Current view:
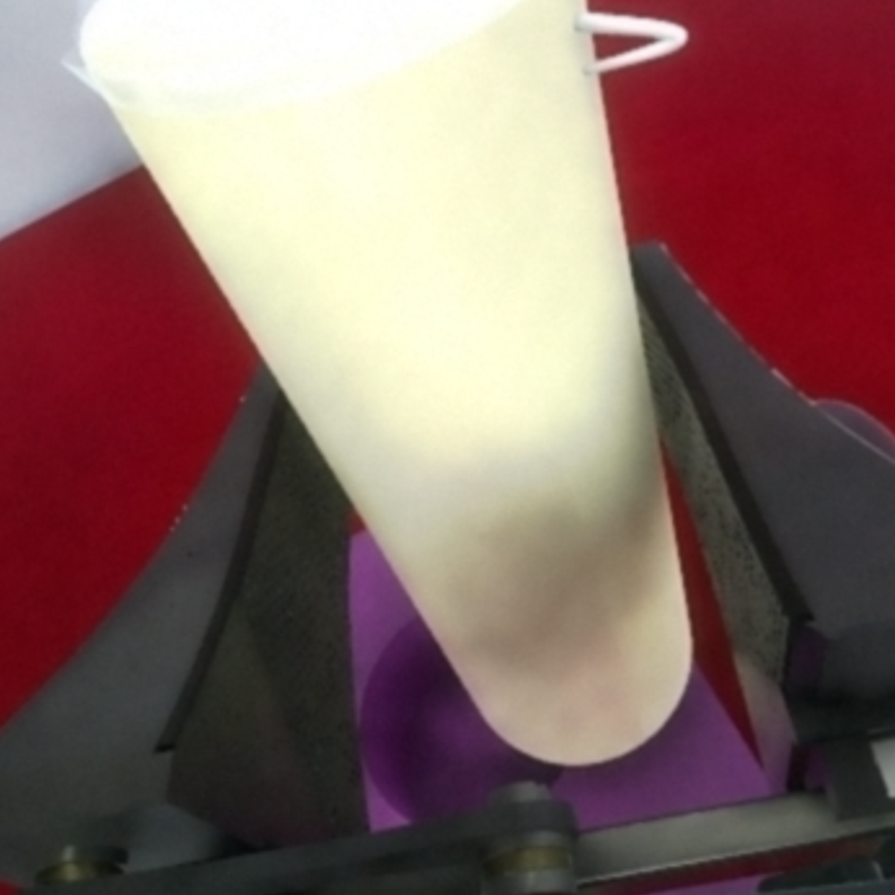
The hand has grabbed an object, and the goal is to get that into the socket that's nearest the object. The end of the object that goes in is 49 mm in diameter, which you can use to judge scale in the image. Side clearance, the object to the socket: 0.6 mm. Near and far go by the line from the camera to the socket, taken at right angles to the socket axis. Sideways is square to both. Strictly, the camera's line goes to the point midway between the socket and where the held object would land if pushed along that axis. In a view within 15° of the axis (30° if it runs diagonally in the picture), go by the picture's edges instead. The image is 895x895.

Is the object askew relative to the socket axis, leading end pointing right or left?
left

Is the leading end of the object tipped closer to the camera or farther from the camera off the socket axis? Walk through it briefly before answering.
If it were straight, the object would be seen about 22° from end-on
It's seen about 27° from end-on
Its upper end leans 27 - 22 = 5° farther from the camera, so its leading end points closer to the camera
=> closer

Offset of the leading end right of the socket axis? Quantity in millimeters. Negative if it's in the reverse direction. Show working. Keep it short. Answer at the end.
Leading end at [577, 648], socket at [467, 704]
Gap along the axis ≈ 4.5 mm
Pushed straight in, it lands at [581, 656]
Its miss has a component of 122.0 px right
Scale that way ≈ 4.61 px/mm
Offset = 122.0 / 4.61 = 26.5 mm
=> +26.5

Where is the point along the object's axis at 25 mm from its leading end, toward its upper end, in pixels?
[556, 591]

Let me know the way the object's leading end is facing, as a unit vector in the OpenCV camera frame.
[0.23, 0.71, 0.67]

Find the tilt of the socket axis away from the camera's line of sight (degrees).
23
